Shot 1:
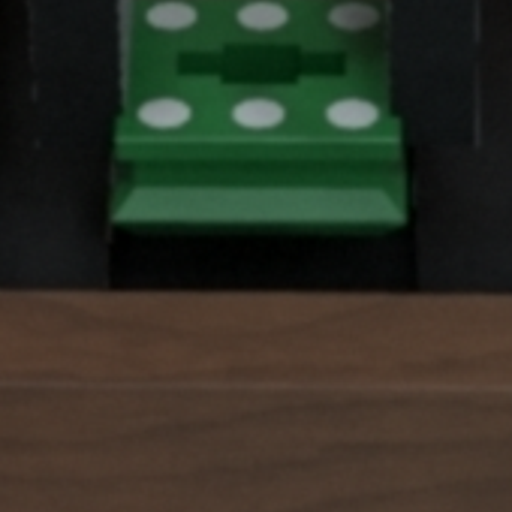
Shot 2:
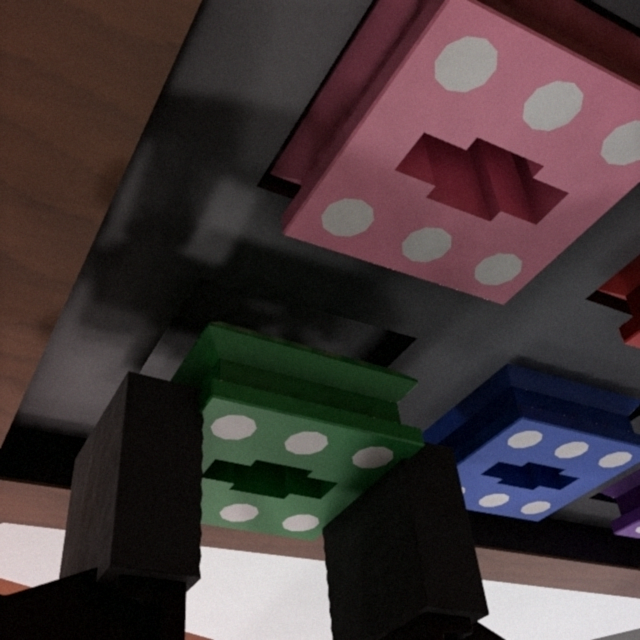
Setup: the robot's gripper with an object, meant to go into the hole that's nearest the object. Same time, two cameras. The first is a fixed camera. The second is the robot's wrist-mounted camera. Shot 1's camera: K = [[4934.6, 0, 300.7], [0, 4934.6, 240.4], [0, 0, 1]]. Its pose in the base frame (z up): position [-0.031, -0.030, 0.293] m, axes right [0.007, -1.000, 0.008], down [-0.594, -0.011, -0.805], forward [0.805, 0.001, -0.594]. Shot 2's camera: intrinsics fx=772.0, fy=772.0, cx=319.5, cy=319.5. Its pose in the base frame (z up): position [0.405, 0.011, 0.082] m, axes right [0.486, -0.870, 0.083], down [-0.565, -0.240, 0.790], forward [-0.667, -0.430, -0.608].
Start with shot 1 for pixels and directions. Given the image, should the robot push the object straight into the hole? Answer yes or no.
No. Tilt the object's rear end 2.6° toward the camera, pivoting on its leading end. Shift the object 0.9 mm toward the camera. Then push it straight in.
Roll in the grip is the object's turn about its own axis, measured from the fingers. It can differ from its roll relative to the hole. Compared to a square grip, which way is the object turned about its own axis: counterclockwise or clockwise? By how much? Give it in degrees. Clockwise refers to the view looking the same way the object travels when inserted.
Clockwise, 0.2°
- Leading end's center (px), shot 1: [261, 167]
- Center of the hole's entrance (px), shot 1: [262, 209]
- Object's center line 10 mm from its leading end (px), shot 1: [260, 73]
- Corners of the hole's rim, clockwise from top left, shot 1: [113, 119], [414, 121], [420, 304], [102, 301]
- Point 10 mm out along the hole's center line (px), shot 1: [263, 119]
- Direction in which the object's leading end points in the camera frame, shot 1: [0.01, 0.83, 0.56]
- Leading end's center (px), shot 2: [266, 398]
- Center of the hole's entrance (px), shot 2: [262, 374]
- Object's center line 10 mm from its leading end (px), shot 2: [270, 472]
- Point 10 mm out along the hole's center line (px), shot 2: [265, 445]
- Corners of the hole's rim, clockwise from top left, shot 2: [198, 276], [418, 337], [308, 445], [116, 408]
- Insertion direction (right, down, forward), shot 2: [-0.08, -0.79, 0.61]
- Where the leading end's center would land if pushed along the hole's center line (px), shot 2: [264, 370]
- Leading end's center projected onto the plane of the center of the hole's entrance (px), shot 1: [261, 203]
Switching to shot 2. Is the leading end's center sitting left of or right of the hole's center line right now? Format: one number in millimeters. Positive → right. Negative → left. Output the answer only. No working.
0.3
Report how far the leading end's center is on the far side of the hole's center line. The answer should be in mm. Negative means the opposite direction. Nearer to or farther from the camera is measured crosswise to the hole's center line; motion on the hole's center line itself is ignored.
-0.8
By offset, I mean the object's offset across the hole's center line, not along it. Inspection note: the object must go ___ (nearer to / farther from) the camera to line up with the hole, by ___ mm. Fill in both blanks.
Farther from, 0.8 mm
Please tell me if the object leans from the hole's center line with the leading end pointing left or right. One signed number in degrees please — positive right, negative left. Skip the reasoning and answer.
-0.5
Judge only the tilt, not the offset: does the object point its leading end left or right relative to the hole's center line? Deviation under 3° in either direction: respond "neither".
neither
